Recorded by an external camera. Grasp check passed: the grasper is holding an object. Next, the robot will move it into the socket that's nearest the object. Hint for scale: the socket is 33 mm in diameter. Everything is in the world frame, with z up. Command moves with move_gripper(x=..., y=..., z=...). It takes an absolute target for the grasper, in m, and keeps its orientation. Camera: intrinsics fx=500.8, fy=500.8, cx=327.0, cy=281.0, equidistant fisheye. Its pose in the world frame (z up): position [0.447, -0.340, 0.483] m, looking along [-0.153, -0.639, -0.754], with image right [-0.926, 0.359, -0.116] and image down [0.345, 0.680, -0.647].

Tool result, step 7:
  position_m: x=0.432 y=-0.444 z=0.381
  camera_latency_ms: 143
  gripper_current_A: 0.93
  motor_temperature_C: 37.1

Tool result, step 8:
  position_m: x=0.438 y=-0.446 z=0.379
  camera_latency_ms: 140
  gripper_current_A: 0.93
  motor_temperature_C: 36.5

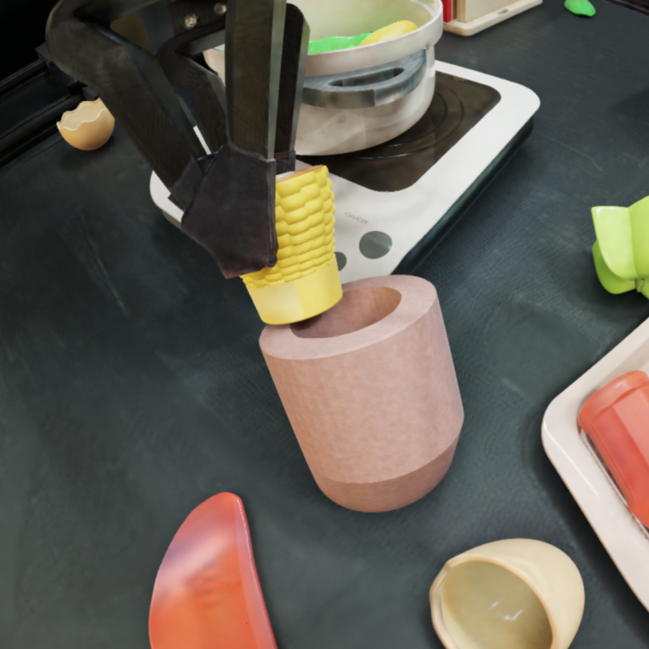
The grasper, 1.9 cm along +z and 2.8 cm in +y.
move_gripper(x=0.438, y=-0.418, z=0.398)
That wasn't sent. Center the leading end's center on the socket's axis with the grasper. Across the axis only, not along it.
move_gripper(x=0.428, y=-0.435, z=0.386)
